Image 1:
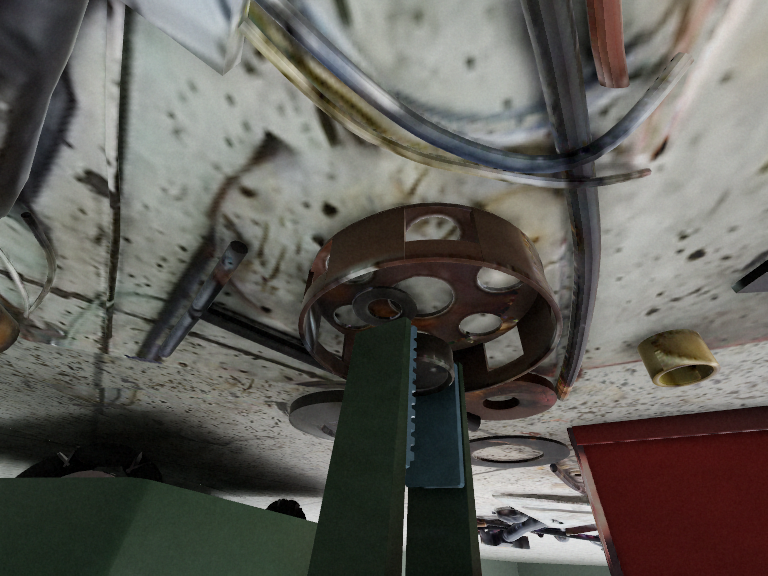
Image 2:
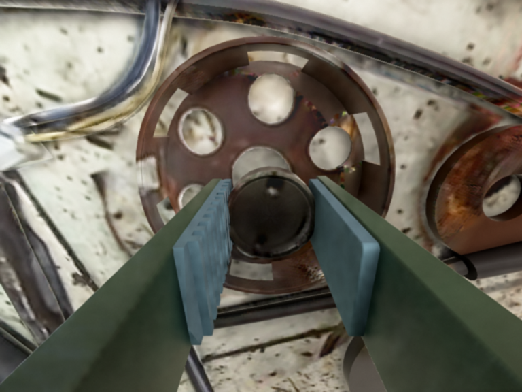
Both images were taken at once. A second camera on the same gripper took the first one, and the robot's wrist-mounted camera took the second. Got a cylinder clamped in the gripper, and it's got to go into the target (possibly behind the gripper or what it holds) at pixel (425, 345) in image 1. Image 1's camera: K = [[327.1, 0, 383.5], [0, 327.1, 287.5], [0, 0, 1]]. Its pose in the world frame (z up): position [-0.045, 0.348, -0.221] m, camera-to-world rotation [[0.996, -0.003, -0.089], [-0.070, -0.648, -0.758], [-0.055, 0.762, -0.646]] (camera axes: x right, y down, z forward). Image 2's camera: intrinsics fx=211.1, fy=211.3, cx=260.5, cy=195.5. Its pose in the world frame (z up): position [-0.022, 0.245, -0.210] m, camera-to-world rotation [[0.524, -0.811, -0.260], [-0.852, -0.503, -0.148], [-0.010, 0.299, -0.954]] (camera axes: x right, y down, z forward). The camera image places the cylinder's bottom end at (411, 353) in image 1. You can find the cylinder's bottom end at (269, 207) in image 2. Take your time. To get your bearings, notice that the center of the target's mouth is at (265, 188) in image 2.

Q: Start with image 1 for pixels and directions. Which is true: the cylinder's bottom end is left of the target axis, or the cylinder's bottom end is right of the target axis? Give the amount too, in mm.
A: 6 mm left
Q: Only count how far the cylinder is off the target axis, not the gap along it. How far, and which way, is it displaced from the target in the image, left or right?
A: 6 mm left
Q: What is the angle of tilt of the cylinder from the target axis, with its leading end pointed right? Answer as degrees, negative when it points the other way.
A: 0
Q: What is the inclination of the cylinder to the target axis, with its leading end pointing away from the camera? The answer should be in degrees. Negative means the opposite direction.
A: 0
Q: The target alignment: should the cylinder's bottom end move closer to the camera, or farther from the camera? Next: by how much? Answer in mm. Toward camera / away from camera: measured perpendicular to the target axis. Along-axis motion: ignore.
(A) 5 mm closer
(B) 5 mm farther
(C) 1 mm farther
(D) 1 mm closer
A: A
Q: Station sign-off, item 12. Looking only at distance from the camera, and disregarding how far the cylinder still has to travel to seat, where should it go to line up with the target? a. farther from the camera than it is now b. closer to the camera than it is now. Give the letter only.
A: b
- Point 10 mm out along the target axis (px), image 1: (426, 368)
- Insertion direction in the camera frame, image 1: [0.06, -0.76, 0.65]
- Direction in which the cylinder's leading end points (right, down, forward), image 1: [0.05, -0.76, 0.65]
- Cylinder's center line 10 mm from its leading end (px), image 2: (270, 217)
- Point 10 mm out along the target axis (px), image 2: (265, 196)
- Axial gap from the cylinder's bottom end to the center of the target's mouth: 1 mm
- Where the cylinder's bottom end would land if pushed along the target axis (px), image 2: (269, 206)
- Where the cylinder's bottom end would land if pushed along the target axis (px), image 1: (411, 351)
